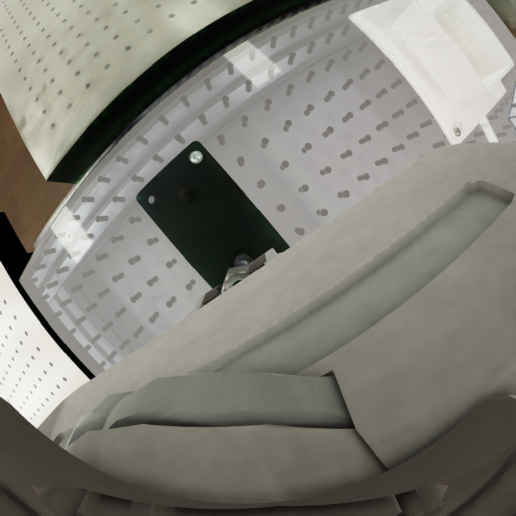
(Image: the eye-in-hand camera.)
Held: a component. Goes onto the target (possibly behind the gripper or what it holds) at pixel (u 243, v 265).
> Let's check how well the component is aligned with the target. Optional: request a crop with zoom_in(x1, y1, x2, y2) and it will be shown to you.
zoom_in(190, 230, 290, 330)
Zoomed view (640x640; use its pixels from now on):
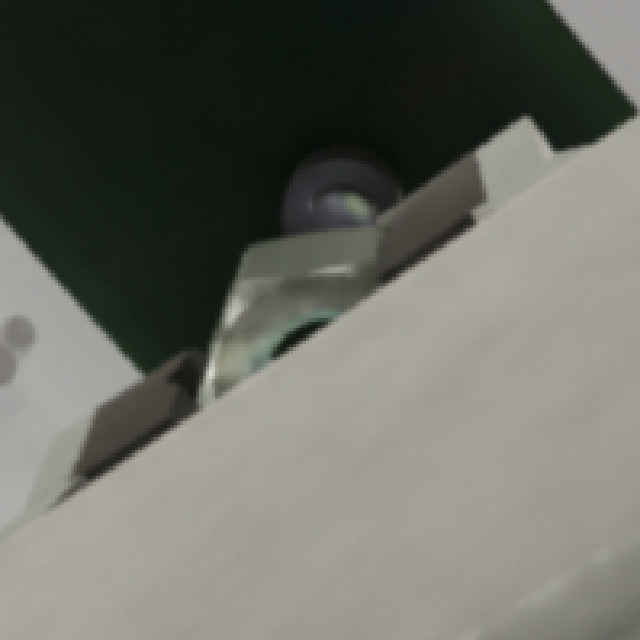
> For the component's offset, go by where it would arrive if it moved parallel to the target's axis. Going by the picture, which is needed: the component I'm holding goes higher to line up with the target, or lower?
lower
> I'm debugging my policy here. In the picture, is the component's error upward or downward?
Upward
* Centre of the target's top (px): (341,227)
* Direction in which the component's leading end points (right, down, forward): [-0.04, -0.27, 0.96]
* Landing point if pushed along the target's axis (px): (345,208)
